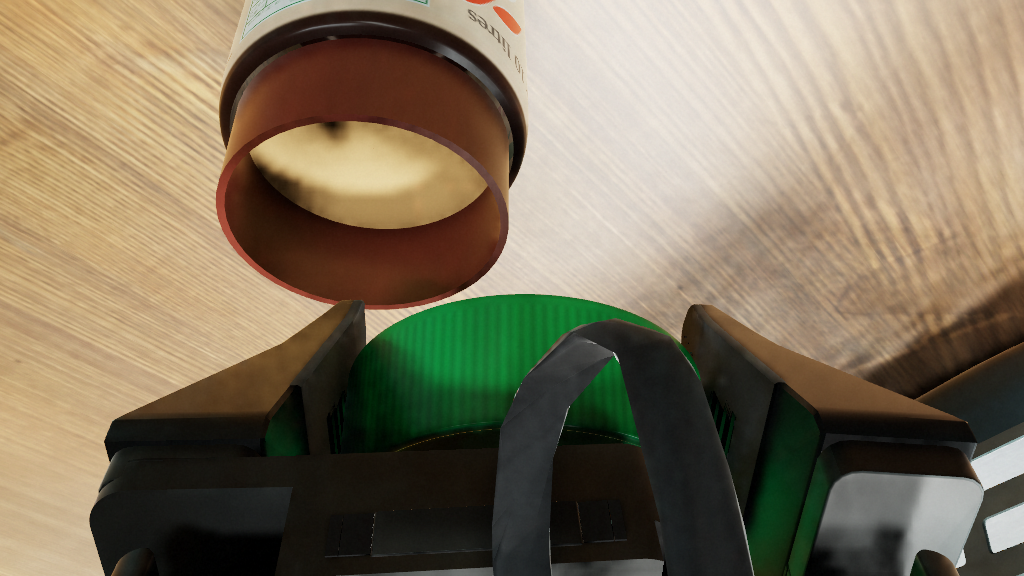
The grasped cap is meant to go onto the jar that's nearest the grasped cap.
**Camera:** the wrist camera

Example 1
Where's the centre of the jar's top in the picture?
[364, 223]
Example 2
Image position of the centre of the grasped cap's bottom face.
[523, 397]
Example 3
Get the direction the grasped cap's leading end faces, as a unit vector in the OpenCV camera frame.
[0.00, -0.80, 0.60]
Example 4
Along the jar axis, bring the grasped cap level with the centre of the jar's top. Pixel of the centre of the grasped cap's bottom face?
[522, 264]
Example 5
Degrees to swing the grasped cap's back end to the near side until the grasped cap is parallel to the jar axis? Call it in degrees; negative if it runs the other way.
1.0
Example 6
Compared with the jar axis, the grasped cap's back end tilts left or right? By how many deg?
0.2° left
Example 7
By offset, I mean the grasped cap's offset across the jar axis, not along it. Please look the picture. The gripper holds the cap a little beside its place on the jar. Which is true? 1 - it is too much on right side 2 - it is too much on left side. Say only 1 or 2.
1
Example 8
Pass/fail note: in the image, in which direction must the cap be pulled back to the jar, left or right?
Left
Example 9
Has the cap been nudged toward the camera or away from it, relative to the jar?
Away from it
